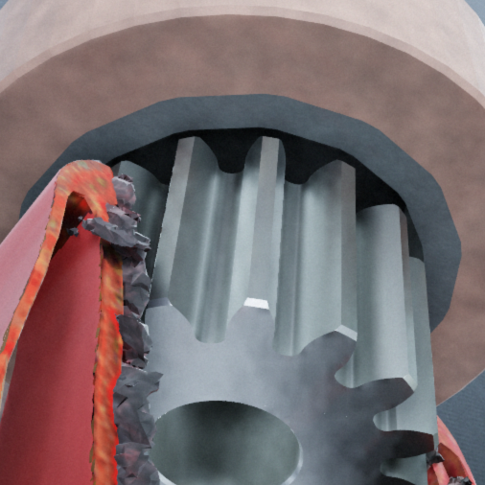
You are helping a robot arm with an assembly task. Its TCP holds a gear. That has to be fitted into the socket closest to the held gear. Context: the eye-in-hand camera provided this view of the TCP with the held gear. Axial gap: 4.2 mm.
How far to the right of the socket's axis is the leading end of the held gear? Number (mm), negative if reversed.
0

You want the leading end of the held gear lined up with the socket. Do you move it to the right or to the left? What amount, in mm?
0 mm

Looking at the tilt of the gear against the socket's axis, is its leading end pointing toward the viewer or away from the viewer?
away

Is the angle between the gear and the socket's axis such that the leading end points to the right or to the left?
right

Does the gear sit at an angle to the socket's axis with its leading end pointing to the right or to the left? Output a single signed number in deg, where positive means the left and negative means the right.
-3.5
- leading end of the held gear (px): [240, 279]
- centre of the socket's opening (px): [237, 274]
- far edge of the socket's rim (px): [235, 394]
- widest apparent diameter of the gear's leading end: 366 px
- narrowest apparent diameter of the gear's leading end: 267 px
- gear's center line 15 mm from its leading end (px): [230, 376]
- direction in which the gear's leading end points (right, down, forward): [0.05, -0.62, 0.78]
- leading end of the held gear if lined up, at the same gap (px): [236, 299]
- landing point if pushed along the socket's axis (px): [241, 254]
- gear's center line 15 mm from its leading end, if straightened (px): [239, 379]
